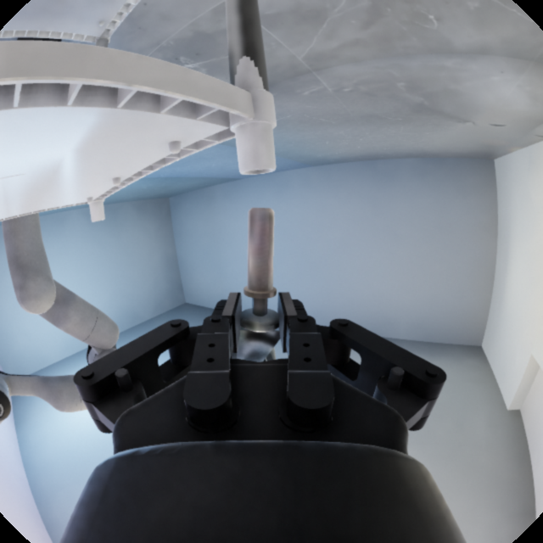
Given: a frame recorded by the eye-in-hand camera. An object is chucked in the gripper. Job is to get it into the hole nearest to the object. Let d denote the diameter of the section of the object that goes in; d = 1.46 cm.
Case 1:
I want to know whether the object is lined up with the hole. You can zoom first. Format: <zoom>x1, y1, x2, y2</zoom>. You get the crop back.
<zoom>160, 120, 330, 290</zoom>
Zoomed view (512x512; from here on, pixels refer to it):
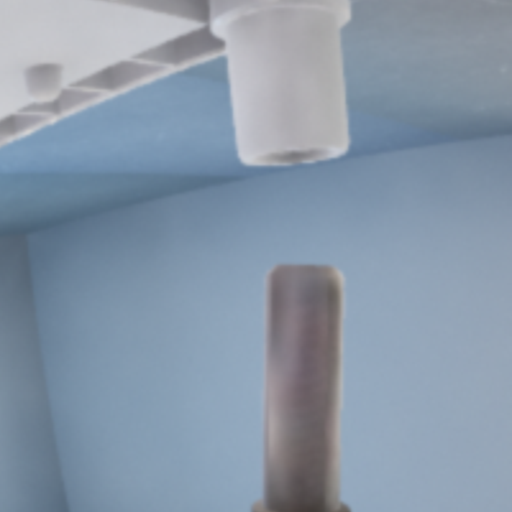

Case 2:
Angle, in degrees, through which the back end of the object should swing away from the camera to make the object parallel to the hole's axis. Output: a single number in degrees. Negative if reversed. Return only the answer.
0.9

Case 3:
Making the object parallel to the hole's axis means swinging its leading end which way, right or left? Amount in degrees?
Left, 7.8 degrees

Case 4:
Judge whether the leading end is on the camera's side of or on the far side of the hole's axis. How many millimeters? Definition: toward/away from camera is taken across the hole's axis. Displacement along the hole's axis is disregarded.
Unclear from this view: somewhere between 3.0 mm to the camera's side and 10.0 mm to the far side. I'd look again from closer, or from another side.
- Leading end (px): (304, 265)
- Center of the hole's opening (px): (294, 156)
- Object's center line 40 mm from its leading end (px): (298, 475)
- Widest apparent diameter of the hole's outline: 85 px
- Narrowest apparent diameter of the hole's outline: 13 px
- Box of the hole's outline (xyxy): [252, 148, 336, 163]
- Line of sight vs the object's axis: 88.6 degrees
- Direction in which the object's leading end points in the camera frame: [0.04, -0.97, -0.23]
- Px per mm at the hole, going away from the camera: 0.8
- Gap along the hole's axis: 20.4 mm
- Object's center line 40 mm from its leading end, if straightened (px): (326, 473)
